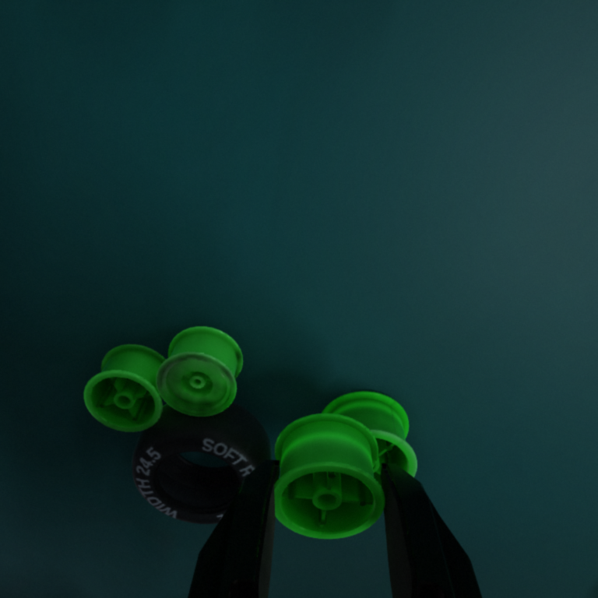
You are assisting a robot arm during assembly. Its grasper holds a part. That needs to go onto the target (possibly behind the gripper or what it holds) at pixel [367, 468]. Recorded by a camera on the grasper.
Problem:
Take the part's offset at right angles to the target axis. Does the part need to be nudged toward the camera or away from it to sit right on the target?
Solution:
Away from it

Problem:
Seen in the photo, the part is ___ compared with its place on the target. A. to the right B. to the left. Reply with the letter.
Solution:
B

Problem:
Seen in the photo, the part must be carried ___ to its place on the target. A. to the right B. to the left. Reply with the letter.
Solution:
A

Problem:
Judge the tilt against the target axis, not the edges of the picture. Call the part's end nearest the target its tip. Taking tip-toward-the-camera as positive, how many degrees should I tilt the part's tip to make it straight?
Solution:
-2 degrees
